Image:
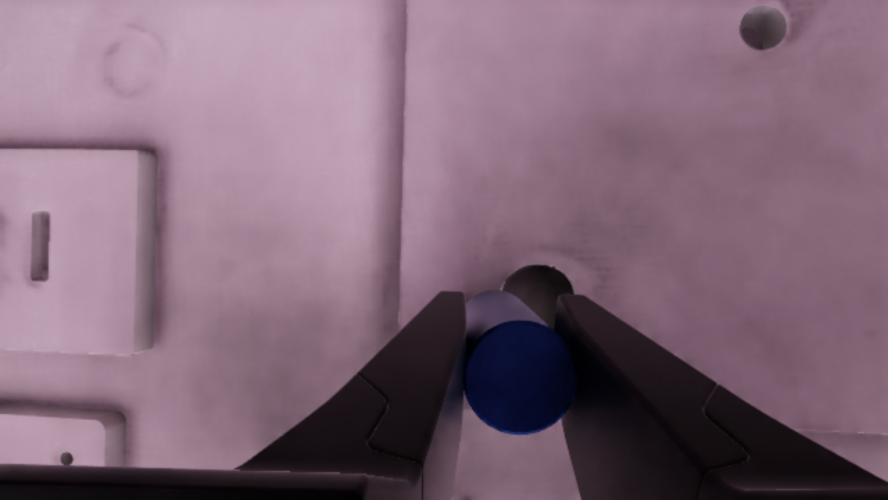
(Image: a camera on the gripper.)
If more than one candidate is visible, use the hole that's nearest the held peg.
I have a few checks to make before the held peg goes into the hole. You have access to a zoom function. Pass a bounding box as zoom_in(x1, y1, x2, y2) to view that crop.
zoom_in(360, 200, 630, 470)
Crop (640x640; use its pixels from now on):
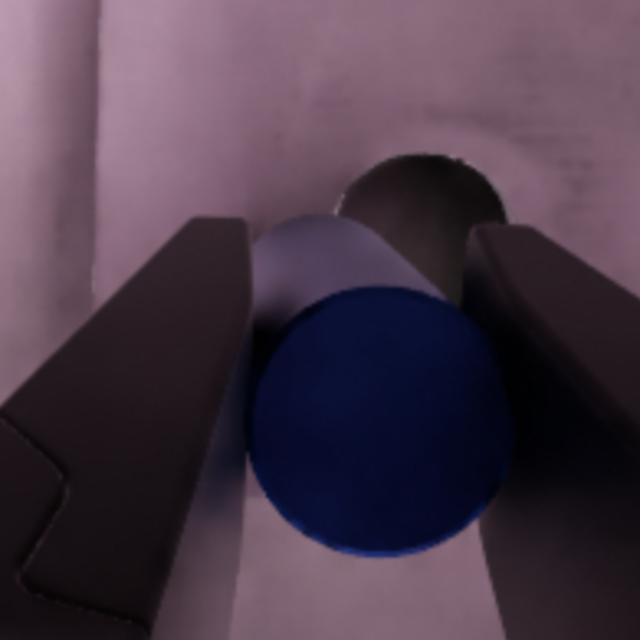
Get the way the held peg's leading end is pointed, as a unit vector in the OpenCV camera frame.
[0.00, -0.03, 1.00]
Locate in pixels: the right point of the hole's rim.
(520, 249)
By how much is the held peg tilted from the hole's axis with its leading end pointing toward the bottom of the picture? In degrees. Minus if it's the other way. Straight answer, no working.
-1
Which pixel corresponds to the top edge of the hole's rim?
(423, 152)
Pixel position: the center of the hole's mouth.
(423, 248)
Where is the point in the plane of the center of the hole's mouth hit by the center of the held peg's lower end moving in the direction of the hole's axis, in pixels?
(321, 298)
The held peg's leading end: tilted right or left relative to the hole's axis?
Left
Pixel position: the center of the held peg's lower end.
(319, 302)
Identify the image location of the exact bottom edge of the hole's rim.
(423, 344)
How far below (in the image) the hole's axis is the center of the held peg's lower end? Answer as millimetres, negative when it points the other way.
4.7
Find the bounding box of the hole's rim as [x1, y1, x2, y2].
[329, 152, 520, 343]
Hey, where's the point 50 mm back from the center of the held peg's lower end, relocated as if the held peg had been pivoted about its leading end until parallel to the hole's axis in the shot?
(279, 403)
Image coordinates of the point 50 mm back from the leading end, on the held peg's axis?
(381, 423)
